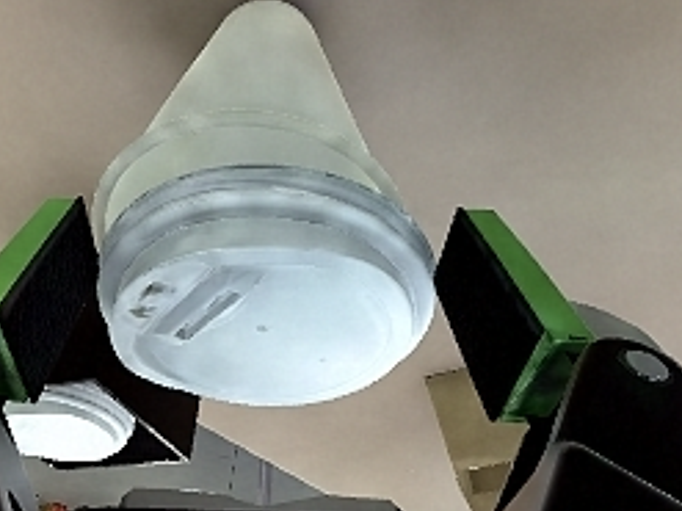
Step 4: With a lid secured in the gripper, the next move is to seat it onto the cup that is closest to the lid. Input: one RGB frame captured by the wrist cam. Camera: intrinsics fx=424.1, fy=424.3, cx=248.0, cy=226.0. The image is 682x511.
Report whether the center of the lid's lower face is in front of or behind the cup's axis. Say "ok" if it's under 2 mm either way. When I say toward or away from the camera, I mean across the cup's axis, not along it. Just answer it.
behind
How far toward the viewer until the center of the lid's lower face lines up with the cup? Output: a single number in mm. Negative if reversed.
+8
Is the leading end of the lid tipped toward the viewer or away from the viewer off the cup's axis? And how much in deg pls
1° toward
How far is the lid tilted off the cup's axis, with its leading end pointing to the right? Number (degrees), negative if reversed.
-1
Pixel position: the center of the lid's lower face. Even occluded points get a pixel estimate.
[263, 298]
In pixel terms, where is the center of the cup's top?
[247, 259]
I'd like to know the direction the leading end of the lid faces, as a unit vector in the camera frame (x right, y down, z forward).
[0.05, -0.68, 0.73]
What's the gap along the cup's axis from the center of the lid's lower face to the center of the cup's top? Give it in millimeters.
8 mm
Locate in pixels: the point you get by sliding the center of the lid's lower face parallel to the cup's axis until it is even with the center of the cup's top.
[264, 278]
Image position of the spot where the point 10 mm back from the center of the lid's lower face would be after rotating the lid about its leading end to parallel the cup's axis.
[262, 327]
